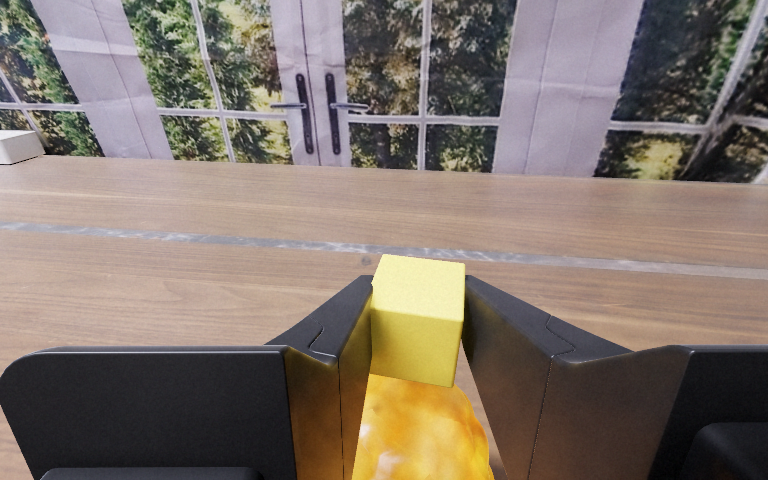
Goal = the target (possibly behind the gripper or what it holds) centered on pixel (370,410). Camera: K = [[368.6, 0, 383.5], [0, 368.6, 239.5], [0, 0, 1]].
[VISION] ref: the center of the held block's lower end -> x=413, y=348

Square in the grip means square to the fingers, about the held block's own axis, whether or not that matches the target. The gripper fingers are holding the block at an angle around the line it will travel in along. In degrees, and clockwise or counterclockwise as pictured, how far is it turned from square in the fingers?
12.3 degrees, clockwise
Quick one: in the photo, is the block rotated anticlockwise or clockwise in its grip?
It's rotated clockwise in its grip.
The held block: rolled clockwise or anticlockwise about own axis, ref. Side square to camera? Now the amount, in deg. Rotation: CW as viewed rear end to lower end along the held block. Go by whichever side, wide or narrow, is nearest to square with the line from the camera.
5.0° clockwise
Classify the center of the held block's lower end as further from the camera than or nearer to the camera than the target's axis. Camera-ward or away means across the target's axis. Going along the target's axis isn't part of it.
Further
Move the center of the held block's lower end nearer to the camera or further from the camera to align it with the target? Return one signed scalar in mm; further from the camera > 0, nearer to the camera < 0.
-13.1
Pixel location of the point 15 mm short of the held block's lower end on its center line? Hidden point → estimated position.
x=416, y=309
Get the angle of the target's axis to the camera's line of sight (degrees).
35.7
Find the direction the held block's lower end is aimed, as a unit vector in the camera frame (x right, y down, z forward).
[-0.01, 0.86, 0.50]
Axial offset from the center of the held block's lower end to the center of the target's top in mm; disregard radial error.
11.3 mm
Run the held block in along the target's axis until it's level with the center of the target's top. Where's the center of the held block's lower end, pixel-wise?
x=412, y=374
